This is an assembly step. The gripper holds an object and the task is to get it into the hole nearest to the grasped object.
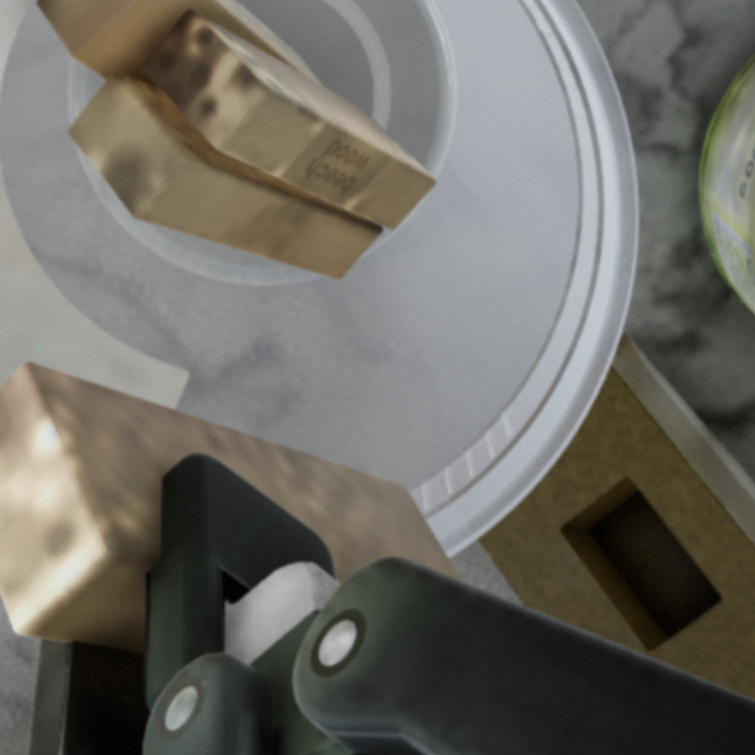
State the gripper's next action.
Tilt the object's tail end 9 deg toward the bottom of the picture and 8 deg toward the viewer, pivoting on its leading end. Shift the object 2.5 mm toward the top of the picture. Then push it straight in.

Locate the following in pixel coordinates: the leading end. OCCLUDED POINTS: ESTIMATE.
x=411, y=589

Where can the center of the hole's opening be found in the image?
x=638, y=563

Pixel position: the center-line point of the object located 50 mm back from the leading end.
x=169, y=529

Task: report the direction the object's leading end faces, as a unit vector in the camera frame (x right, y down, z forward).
[0.65, 0.30, 0.70]

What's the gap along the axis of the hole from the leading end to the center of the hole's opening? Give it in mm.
104.9 mm

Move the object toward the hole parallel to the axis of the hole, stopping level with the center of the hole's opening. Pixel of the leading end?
x=638, y=576
